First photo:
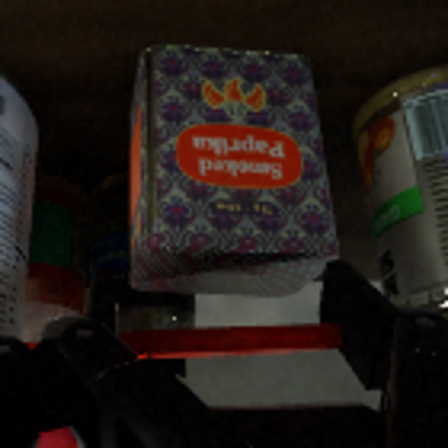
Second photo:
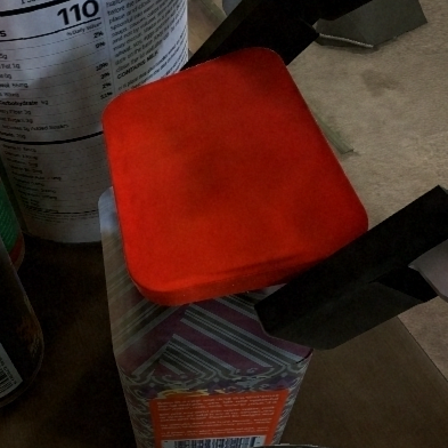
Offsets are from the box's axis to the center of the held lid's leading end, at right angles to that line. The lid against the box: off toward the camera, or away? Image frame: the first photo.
toward the camera
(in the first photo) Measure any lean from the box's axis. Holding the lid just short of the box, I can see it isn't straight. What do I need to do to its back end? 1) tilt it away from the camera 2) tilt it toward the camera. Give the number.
2
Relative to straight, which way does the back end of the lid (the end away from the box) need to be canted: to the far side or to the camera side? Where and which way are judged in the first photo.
Camera side
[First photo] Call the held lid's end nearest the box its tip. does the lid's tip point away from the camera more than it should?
no
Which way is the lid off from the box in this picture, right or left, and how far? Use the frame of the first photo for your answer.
Left, 4 mm
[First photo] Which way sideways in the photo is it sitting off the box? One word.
left
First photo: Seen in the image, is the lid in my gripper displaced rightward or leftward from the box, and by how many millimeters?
Leftward, 4 mm
